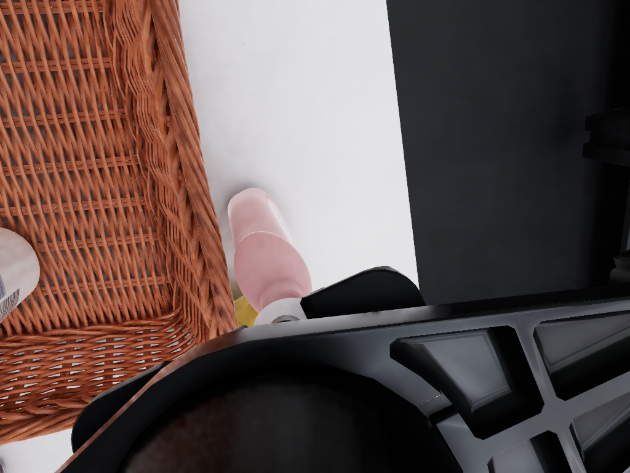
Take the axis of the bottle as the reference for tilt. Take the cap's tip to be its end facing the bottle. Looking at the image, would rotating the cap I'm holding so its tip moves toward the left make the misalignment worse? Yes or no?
No
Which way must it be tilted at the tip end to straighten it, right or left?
left
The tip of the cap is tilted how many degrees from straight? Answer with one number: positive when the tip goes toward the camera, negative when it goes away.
+4°
